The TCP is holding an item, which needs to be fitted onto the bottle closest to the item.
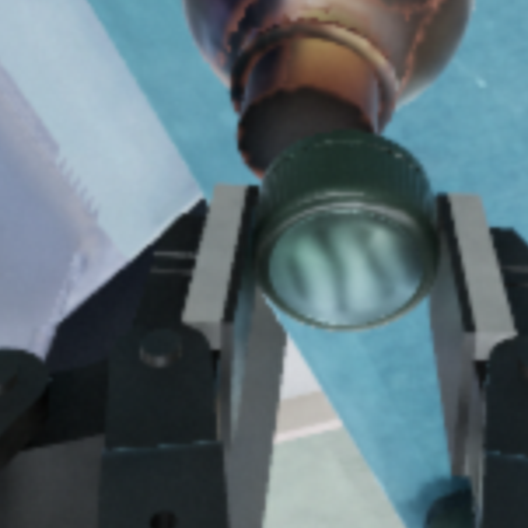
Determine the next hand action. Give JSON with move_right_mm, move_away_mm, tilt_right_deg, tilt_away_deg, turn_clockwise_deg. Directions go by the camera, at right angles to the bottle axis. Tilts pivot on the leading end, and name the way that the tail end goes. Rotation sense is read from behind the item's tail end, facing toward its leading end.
{"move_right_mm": -7.8, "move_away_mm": 2.9, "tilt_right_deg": -3, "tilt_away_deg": 1, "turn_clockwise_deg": 0}
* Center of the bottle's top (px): (306, 141)
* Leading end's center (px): (345, 198)
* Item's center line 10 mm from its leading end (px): (345, 242)
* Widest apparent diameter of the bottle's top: 141 px
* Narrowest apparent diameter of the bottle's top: 110 px
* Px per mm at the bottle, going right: 5.6
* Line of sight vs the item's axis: 42°
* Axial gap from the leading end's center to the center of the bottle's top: 16.4 mm
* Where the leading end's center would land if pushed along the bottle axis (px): (351, 133)
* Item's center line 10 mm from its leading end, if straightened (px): (342, 242)
